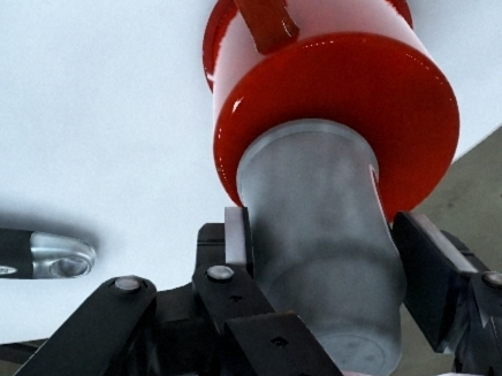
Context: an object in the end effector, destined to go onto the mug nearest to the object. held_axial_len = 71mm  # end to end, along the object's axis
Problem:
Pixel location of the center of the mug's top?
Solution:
(334, 153)

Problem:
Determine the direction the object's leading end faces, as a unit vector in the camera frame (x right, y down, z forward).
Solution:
[0.03, -0.58, 0.81]

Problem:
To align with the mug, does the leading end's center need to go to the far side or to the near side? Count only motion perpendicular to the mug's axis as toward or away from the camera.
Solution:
near side

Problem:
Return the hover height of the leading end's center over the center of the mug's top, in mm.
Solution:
1.4

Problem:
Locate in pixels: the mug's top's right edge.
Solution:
(458, 125)

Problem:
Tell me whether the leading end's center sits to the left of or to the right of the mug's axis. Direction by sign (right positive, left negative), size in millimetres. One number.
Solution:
-10.3

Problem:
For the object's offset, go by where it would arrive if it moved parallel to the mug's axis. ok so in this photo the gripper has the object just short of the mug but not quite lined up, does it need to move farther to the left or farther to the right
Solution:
farther to the right

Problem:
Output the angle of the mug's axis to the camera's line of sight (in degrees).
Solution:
35

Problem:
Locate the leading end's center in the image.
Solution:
(305, 175)

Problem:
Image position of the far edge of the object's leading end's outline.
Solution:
(318, 225)

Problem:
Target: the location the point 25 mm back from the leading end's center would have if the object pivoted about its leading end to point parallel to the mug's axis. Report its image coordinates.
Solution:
(315, 225)

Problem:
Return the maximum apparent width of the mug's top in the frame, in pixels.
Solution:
245

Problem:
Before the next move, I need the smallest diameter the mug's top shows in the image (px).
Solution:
196

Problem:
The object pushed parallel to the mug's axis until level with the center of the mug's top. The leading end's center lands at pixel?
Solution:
(305, 172)
